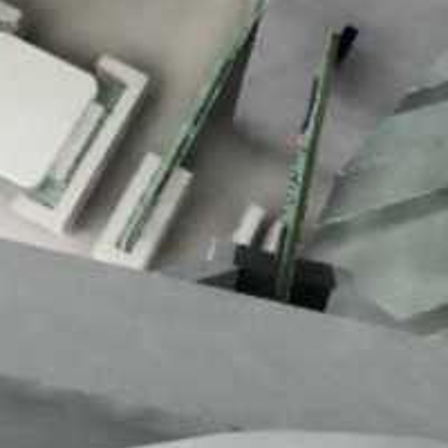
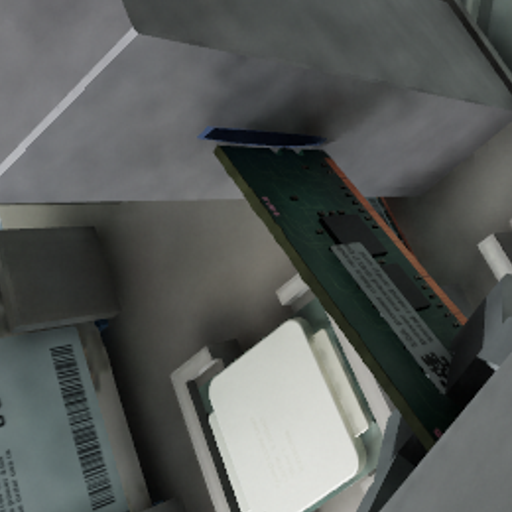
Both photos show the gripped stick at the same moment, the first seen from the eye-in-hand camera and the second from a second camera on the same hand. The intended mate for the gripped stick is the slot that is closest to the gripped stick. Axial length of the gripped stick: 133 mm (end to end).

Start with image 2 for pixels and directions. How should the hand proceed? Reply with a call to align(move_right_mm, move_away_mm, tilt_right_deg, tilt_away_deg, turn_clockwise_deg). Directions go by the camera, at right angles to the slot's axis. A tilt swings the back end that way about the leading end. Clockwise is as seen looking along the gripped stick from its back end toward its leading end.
align(0.0, -3.7, -10, 8, 0)
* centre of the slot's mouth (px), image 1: (335, 56)
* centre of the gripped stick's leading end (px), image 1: (324, 61)
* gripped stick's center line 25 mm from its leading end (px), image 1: (304, 156)
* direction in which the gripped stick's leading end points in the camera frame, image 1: [0.21, -0.92, 0.34]
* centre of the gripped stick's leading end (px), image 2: (273, 150)
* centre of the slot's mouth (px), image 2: (267, 138)
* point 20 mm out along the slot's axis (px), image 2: (312, 232)
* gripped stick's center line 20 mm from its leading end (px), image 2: (333, 226)
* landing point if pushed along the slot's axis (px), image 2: (271, 145)
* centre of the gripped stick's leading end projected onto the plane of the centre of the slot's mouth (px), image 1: (325, 58)
